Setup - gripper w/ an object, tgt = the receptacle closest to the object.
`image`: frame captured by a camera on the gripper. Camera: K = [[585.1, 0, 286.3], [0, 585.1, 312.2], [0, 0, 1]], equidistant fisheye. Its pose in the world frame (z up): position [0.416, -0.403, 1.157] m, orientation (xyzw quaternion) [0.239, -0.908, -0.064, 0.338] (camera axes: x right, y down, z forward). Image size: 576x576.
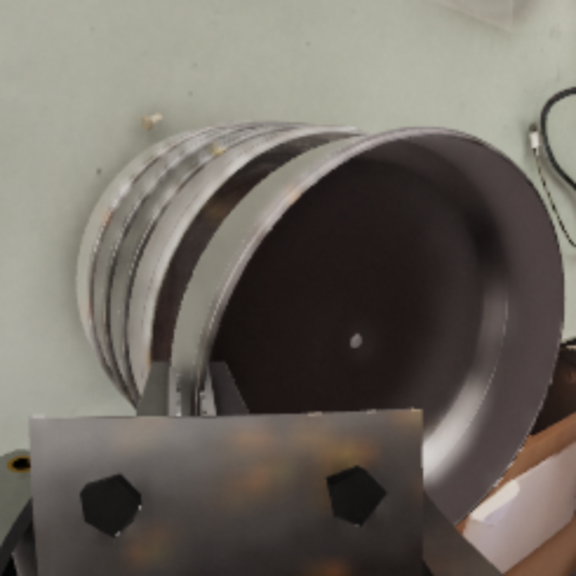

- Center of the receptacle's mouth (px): [327, 325]

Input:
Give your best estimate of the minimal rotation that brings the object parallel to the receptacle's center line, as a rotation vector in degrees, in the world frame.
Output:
[2, -7, 0]
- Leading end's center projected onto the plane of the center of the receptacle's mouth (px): [323, 325]

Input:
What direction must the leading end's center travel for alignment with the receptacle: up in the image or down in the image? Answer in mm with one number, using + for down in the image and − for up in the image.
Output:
-0.9
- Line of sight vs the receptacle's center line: 44°

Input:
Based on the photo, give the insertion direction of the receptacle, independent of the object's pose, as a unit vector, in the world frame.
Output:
[0.00, 0.00, -1.00]
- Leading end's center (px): [353, 340]
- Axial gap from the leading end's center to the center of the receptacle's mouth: 18.4 mm

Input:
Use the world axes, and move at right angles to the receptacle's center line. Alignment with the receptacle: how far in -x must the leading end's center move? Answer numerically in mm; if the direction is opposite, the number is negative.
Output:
1.9
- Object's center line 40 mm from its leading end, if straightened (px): [434, 377]

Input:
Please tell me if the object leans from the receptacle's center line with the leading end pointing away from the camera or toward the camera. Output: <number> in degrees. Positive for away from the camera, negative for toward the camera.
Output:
7

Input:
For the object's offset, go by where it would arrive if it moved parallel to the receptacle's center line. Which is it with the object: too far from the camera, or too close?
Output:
Too close to the camera, 2.0 mm.

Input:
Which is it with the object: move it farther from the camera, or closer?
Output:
Move it farther from the camera, 2.0 mm.
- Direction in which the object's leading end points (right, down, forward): [-0.49, -0.26, 0.84]

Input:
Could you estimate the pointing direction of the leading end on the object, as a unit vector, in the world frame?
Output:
[-0.12, -0.03, -0.99]
